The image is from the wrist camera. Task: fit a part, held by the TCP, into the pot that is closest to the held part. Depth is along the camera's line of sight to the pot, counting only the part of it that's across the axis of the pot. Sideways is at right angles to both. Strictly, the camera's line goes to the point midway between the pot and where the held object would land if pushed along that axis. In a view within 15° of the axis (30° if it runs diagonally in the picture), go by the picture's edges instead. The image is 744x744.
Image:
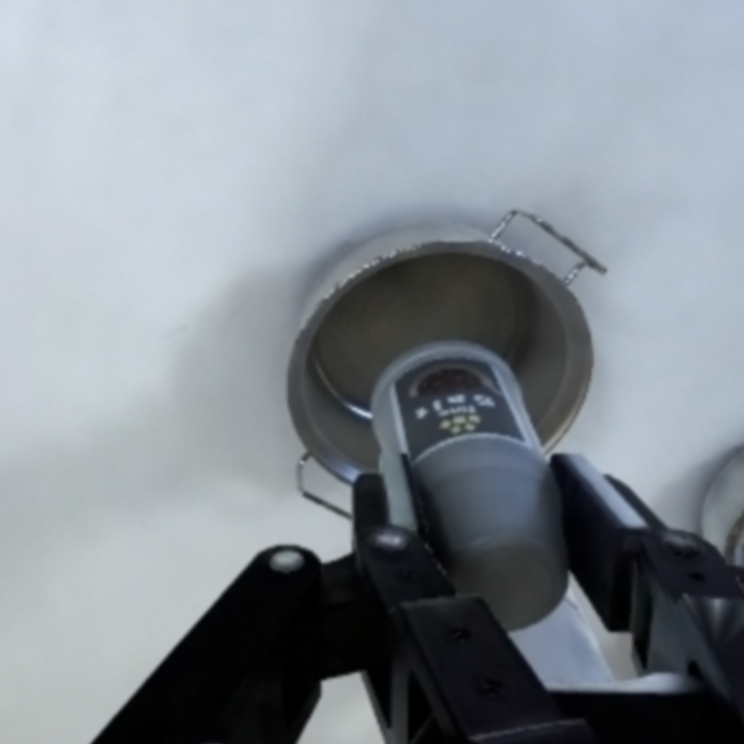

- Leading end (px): [444, 405]
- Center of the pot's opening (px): [440, 385]
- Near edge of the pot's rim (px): [388, 258]
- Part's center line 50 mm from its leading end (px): [481, 518]
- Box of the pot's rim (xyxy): [291, 245, 587, 498]
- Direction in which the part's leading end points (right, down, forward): [0.02, -0.38, 0.93]
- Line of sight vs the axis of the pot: 36 degrees
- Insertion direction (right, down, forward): [-0.05, -0.43, 0.90]
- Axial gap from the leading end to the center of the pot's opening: 17.1 mm
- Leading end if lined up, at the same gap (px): [453, 415]
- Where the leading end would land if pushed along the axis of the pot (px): [431, 374]
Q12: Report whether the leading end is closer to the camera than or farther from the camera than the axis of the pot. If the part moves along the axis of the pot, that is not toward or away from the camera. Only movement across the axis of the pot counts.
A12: Closer
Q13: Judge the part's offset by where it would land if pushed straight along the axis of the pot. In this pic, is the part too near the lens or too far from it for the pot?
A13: Too near
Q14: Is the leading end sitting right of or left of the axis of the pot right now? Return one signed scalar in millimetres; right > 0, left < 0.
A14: -1.2
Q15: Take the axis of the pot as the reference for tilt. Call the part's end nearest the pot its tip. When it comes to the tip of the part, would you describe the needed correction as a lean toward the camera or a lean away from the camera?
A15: Toward
